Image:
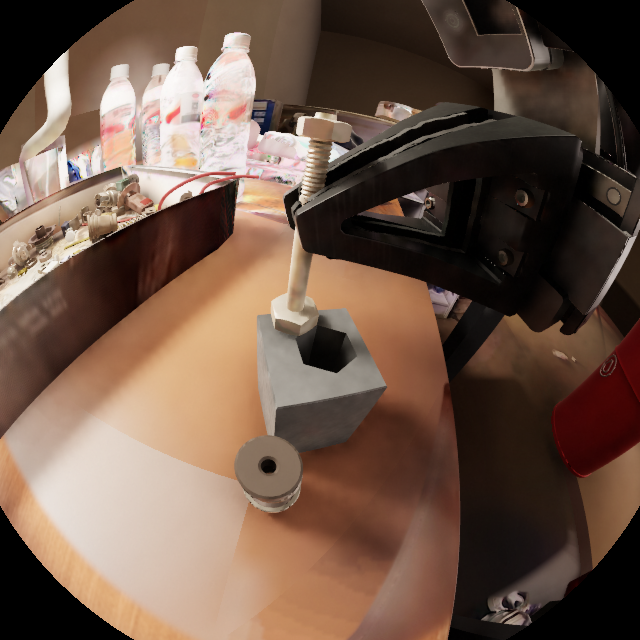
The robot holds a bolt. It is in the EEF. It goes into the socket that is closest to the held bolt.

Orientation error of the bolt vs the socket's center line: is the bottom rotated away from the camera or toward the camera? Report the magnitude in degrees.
0 degrees
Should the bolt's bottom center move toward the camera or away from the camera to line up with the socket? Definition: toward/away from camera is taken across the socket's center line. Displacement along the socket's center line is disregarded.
Toward
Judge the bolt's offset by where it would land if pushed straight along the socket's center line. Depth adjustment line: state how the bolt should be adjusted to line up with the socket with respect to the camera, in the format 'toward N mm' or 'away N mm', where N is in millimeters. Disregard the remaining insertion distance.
toward 9 mm
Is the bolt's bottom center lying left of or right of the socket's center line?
Left
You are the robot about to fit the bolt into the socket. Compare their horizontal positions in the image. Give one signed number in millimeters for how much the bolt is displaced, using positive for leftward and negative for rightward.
+13 mm
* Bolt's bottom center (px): (293, 319)
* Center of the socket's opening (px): (326, 347)
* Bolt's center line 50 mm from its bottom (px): (315, 173)
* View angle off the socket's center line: 42 degrees
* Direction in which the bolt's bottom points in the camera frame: [-0.17, 0.72, 0.68]
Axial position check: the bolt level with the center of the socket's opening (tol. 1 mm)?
Yes
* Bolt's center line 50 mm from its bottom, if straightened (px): (316, 173)
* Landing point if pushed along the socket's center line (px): (293, 320)
